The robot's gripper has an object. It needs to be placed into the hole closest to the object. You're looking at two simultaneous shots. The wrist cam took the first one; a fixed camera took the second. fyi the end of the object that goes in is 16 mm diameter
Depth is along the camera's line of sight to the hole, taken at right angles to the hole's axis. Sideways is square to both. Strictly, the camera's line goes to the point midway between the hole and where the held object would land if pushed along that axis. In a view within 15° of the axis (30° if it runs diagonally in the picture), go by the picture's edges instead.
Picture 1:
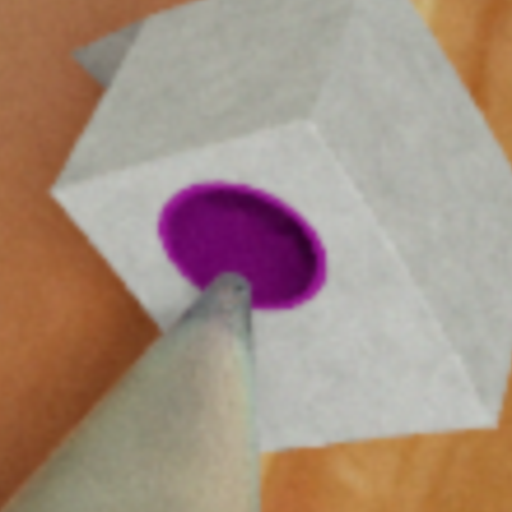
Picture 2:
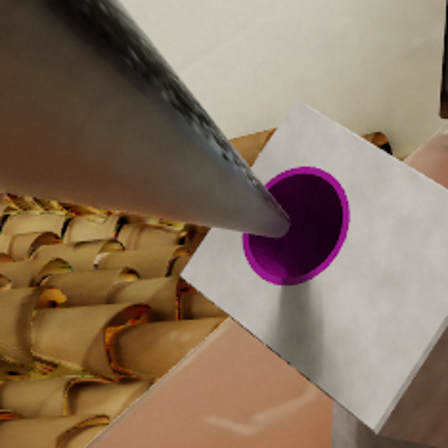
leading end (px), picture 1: (235, 276)
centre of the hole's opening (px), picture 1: (242, 247)
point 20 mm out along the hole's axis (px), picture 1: (203, 340)
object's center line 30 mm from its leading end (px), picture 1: (182, 425)
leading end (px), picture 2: (285, 229)
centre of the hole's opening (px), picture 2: (294, 225)
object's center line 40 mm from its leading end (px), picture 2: (104, 122)
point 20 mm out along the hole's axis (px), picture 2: (217, 183)
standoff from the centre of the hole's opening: 3.7 mm
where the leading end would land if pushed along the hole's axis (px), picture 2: (298, 236)
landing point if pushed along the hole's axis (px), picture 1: (242, 260)
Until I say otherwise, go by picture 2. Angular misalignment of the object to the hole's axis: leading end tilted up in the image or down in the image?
down
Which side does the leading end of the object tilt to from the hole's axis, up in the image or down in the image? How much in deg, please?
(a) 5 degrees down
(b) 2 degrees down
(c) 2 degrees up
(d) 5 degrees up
b
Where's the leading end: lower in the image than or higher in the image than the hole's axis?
lower
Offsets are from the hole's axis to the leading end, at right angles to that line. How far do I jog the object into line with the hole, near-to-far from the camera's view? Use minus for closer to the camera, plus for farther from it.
+1.6 mm
